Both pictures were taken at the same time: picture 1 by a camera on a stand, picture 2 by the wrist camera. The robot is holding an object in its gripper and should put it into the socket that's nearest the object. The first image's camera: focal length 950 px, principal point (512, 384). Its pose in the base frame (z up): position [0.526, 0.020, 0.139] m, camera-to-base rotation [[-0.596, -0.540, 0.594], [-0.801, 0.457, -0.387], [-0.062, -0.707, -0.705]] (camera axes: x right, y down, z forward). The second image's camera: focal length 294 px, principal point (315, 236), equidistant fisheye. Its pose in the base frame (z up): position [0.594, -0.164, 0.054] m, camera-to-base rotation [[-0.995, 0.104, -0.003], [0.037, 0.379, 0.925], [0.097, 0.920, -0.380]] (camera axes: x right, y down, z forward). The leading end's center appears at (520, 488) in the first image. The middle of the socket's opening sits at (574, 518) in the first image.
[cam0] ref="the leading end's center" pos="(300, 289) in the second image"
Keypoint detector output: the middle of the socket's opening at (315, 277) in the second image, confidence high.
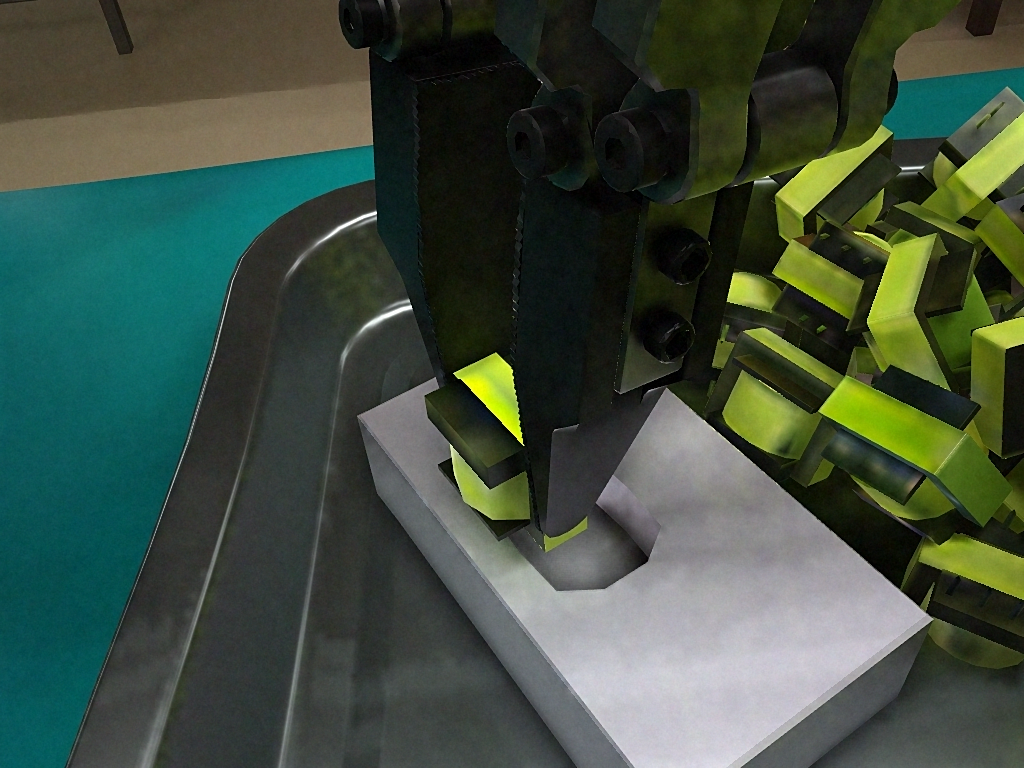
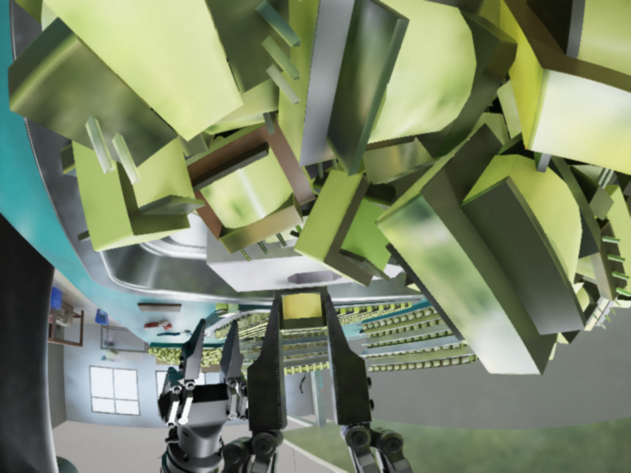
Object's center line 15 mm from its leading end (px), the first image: (515, 420)
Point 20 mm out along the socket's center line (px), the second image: (320, 321)
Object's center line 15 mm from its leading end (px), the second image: (303, 321)
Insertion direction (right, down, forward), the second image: [-0.10, -0.92, 0.38]
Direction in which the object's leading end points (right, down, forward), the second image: [-0.09, -0.91, 0.40]
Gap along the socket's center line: 3.9 mm
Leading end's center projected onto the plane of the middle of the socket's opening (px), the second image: (300, 281)
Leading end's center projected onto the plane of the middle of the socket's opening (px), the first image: (521, 504)
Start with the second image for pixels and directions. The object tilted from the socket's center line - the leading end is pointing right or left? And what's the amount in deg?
Right, 0.6 deg
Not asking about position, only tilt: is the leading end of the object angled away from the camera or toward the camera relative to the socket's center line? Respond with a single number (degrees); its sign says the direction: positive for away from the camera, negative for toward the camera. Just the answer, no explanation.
1.2
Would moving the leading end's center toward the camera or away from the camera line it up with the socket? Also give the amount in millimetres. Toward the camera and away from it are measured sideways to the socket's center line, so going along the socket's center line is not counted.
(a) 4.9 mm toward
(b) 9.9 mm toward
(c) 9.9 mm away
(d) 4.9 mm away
a
